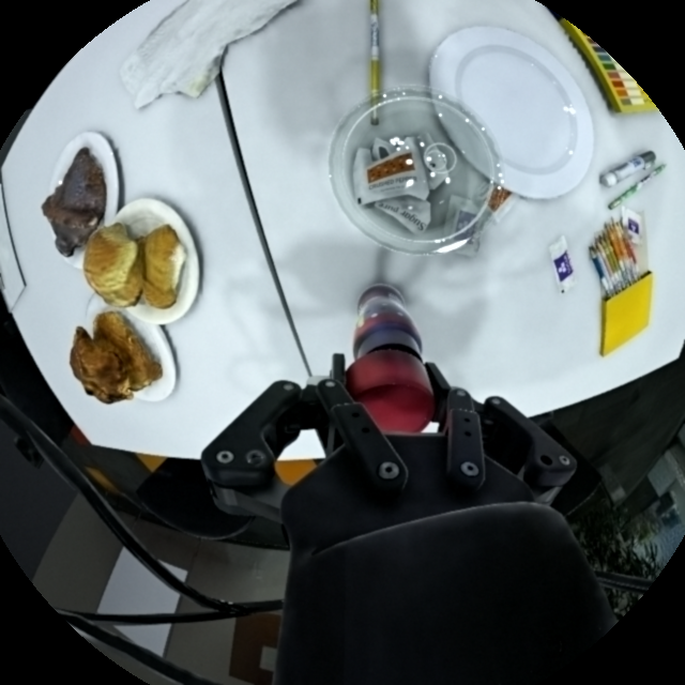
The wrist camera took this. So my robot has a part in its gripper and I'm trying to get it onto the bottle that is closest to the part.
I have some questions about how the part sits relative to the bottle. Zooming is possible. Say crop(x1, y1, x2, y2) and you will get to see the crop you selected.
crop(280, 290, 440, 450)
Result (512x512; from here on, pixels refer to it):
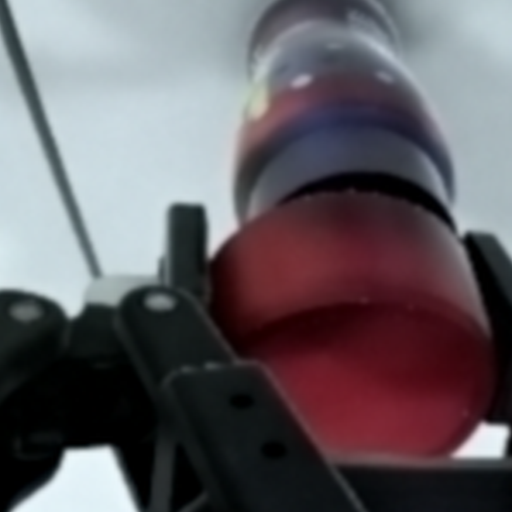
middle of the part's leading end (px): [334, 302]
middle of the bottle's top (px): [355, 263]
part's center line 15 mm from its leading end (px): [340, 359]
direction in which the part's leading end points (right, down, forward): [0.05, -0.55, 0.84]
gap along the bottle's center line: 8 mm
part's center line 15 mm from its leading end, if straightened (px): [340, 355]
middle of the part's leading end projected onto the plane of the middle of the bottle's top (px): [331, 275]
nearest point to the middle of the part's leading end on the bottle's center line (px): [358, 290]
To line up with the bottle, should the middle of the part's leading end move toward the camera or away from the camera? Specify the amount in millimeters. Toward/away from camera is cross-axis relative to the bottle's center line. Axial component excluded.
2 mm toward
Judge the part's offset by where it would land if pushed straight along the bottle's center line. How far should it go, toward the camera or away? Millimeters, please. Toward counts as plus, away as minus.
+2 mm
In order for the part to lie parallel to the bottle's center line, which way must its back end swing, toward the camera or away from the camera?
toward
